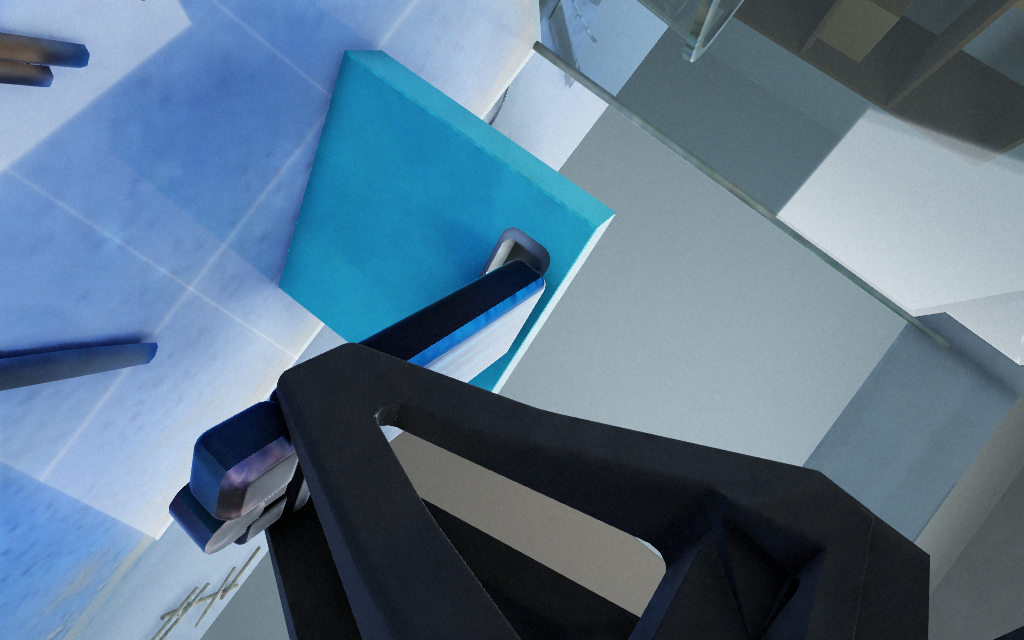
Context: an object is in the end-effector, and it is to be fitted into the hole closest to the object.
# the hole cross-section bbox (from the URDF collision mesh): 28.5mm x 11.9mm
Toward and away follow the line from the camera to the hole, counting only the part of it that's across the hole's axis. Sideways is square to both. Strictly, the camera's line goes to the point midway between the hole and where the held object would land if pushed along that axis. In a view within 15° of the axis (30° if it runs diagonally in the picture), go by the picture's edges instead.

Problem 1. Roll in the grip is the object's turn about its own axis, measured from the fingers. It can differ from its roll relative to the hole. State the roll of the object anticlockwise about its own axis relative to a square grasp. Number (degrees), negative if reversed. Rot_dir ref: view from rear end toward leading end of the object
-3
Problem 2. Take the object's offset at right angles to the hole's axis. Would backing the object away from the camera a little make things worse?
No
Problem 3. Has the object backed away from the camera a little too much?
No
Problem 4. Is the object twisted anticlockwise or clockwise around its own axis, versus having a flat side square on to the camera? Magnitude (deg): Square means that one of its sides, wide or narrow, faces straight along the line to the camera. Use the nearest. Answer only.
Anticlockwise, 22 degrees
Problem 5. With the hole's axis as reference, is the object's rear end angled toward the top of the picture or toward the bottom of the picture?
Up
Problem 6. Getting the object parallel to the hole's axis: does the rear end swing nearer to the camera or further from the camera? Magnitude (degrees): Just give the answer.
Nearer, 5 degrees
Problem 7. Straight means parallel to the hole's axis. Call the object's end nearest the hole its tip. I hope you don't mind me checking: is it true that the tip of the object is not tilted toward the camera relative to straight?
No
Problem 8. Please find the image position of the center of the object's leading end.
(513, 305)
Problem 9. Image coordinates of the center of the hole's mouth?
(501, 290)
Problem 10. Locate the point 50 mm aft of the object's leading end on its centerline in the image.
(374, 396)
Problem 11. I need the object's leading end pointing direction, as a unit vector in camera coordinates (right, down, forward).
[0.52, -0.36, 0.77]
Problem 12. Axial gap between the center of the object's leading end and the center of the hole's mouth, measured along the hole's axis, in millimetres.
3 mm
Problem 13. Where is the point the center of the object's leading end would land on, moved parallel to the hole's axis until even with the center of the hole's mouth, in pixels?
(517, 302)
